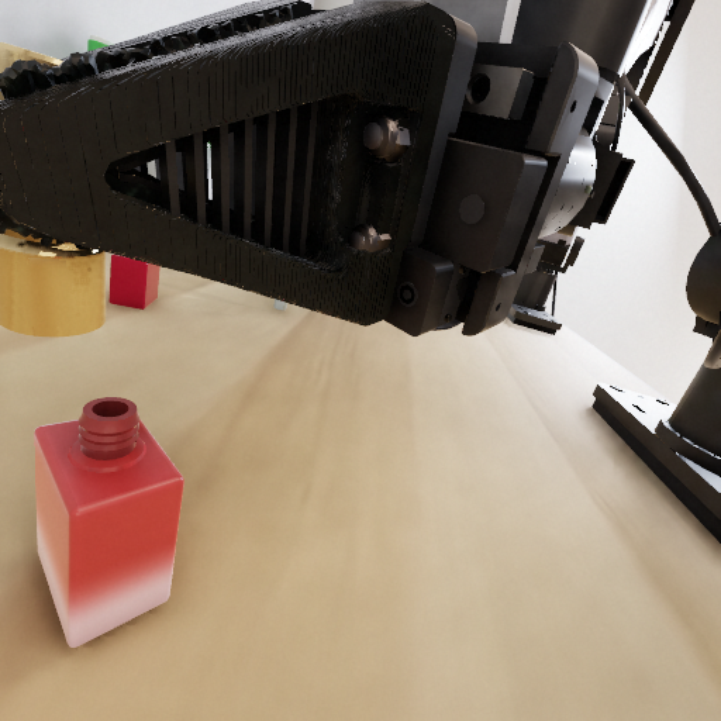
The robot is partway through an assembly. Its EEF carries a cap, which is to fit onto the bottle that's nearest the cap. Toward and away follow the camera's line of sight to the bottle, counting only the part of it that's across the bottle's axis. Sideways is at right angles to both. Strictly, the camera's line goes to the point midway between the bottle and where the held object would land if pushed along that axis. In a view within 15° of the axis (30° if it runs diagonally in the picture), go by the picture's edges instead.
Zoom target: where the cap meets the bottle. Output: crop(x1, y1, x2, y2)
crop(0, 230, 250, 480)
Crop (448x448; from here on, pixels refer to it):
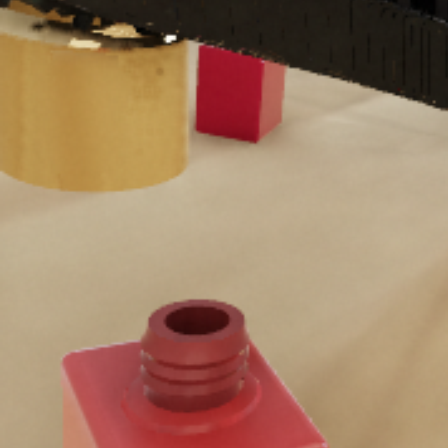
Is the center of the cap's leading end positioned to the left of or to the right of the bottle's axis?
left
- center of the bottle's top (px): [198, 320]
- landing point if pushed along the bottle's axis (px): [98, 297]
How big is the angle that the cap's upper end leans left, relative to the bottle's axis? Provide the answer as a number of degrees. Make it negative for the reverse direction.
+2
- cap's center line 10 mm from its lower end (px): [91, 68]
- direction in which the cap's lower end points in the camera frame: [-0.26, 0.87, 0.43]
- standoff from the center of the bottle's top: 18 mm
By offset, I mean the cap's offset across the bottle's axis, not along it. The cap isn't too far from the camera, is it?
Yes, it is.
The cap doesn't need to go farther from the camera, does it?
No, it doesn't.
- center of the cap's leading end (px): [97, 156]
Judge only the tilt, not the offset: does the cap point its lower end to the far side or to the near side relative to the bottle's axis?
far side
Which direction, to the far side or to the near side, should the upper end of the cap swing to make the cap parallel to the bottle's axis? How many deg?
far side, 4°
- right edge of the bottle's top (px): [247, 317]
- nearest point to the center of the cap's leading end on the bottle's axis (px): [204, 182]
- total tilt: 5°
